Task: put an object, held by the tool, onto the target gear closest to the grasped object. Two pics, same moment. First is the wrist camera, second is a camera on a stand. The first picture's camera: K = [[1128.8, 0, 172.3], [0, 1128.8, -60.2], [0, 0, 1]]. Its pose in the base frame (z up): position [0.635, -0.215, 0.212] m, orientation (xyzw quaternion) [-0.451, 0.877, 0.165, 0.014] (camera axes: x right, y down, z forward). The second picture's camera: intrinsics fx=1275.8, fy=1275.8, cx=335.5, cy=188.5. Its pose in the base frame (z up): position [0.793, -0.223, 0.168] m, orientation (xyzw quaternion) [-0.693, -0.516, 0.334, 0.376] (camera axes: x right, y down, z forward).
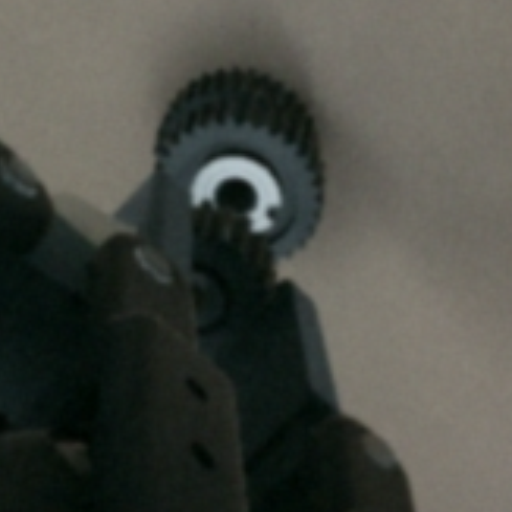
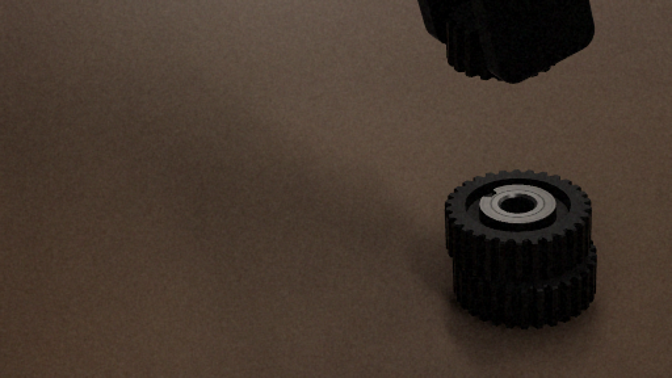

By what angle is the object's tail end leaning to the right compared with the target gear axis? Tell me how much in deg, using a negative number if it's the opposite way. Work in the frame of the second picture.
0
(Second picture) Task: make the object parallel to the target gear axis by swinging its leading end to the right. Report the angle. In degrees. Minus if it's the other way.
0
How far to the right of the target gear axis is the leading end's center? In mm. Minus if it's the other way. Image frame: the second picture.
-3
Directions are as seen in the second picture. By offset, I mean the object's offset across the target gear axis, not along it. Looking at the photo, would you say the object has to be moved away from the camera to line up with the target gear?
Yes
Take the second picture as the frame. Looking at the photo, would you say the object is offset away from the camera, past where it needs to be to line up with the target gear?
No
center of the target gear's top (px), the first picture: (235, 197)
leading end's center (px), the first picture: (203, 262)
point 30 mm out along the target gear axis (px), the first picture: (214, 288)
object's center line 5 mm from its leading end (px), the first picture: (198, 281)
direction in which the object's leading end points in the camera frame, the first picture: [0.18, -0.28, 0.94]
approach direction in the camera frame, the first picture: [0.17, -0.28, 0.95]
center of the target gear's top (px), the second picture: (517, 203)
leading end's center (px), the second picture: (502, 57)
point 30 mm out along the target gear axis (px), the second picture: (516, 81)
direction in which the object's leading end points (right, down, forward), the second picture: [0.07, 0.87, 0.50]
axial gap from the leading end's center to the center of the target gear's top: 40 mm
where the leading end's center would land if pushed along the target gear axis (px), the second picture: (504, 228)
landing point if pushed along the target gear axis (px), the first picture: (235, 144)
